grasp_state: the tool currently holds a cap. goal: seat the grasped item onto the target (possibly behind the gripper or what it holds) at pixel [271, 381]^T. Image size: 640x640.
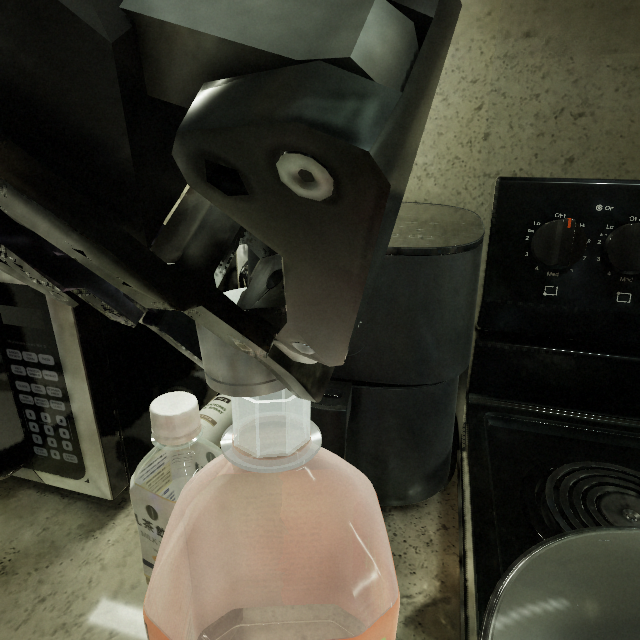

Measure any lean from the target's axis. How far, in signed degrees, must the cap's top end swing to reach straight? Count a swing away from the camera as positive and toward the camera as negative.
+3°
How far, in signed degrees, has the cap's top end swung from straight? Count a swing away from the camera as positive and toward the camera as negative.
-3°
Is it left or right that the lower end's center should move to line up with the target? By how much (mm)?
Right, 4.3 mm
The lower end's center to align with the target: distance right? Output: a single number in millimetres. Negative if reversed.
4.3
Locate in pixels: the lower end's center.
(257, 370)
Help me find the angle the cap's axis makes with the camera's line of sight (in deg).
60°
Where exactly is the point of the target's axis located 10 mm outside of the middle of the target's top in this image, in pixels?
(270, 353)
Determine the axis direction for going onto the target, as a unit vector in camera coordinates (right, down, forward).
[-0.01, 0.93, 0.36]
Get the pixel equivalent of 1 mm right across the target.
3.1
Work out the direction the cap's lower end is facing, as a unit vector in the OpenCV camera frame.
[0.08, 0.91, 0.42]
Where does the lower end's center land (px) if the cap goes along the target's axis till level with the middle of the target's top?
(257, 382)
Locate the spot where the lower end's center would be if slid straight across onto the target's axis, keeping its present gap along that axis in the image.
(270, 370)
